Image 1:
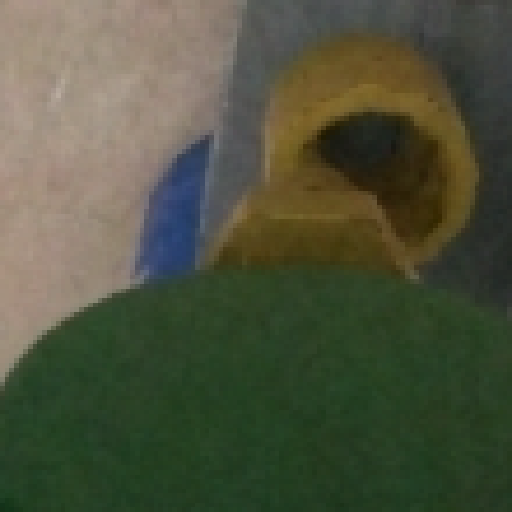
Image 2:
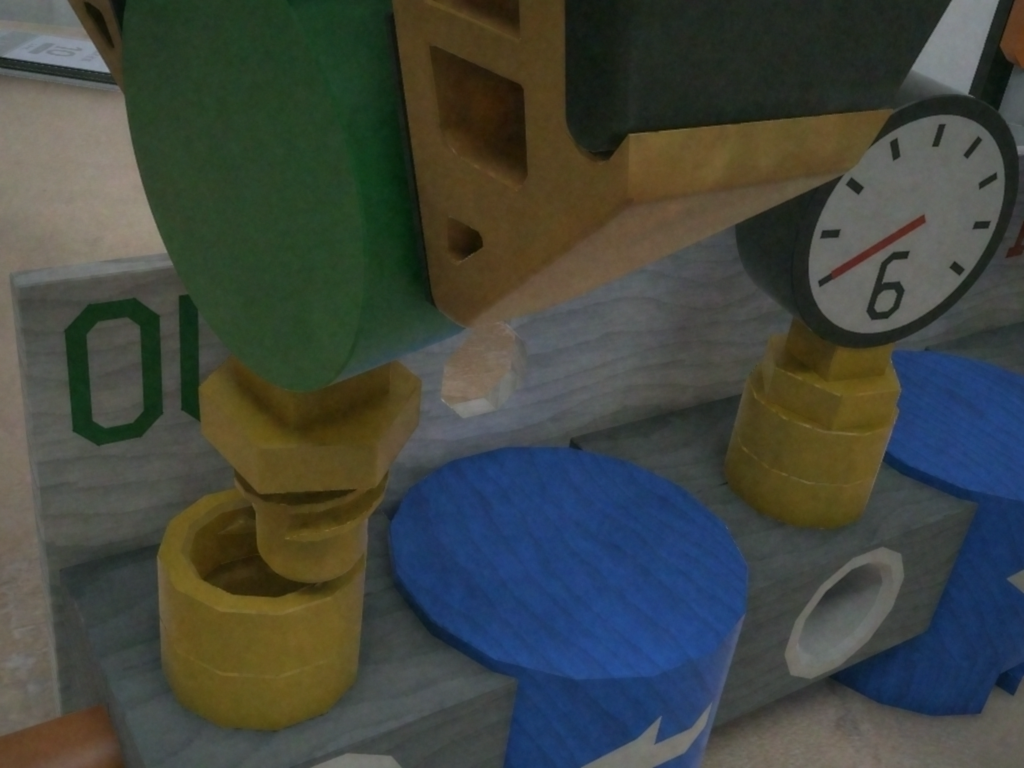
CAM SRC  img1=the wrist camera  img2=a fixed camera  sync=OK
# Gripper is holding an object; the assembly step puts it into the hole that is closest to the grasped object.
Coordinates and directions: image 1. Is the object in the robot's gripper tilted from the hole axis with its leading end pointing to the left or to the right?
Right
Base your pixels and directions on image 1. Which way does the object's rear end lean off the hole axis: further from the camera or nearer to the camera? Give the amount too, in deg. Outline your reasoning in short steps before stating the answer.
If it were straight, the object would be seen about 29° from end-on
It's seen about 23° from end-on
Its rear end leans 29 - 23 = 6° nearer to the camera, so its leading end points further from the camera
So: Nearer, 6°
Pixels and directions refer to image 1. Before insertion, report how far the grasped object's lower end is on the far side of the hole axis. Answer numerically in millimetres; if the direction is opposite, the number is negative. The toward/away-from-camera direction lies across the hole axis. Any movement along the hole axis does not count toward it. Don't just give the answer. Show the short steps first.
Image 1: leading end at [310, 211], hole at [372, 185]
Image 2: leading end at [312, 548], hole at [265, 543]
Let g be the gap along the axis, d the offset away from image 1's camera, and s the offset to the right in image 1
s ≈ -8.8 mm
In image 1 it looks 1.8 mm out along the axis: 0.47 g + 0.88 d + 0.06 s = 1.8
In image 2 it looks -0.8 mm out along the axis: 0.78 g + 0.42 d + 0.46 s = -0.8
Solving: g = 3.8 mm, d = 0.6 mm
So: 0.6
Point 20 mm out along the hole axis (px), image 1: [387, 260]
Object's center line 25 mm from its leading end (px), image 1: [306, 299]
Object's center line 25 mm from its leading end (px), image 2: [312, 407]
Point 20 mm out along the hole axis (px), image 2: [268, 427]
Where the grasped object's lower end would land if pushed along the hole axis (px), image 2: [311, 570]
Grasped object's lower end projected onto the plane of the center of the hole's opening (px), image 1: [309, 197]
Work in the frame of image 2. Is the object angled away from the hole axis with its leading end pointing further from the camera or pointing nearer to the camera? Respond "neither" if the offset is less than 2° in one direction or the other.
Further
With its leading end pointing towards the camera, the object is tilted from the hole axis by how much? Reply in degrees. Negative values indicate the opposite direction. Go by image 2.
-6
